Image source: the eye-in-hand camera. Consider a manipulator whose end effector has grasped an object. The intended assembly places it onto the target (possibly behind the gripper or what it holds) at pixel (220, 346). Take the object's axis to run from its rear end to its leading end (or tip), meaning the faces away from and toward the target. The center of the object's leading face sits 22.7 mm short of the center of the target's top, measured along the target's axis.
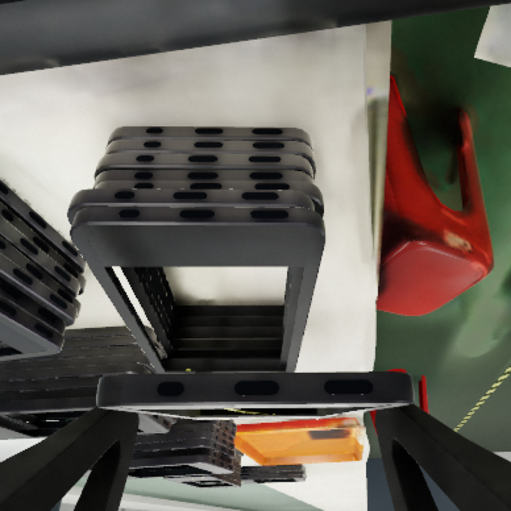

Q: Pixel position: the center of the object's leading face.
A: [258, 395]
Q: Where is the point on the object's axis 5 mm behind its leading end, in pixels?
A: [258, 407]
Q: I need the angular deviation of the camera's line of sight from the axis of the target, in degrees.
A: 65.3°
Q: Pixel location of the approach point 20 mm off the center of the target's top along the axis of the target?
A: [218, 388]
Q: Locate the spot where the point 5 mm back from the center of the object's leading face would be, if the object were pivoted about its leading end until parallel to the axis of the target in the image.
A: [258, 406]
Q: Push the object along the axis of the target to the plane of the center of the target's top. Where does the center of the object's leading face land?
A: [258, 347]
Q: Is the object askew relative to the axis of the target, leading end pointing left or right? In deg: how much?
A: Left, 0.8°
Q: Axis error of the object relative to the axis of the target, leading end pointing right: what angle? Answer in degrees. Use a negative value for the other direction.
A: -0.8
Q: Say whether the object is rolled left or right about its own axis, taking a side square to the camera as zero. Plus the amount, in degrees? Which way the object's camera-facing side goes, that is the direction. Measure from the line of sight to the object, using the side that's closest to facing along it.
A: Left, 0.3°
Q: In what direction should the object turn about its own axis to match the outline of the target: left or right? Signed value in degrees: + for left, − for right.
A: -0.4
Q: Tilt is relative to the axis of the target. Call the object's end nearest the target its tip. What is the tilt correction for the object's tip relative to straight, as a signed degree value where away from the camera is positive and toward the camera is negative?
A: +13.0°
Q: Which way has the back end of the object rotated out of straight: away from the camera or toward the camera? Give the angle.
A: Away from the camera, 13.0°
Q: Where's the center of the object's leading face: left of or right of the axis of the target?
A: Right
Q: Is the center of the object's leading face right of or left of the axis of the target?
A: Right
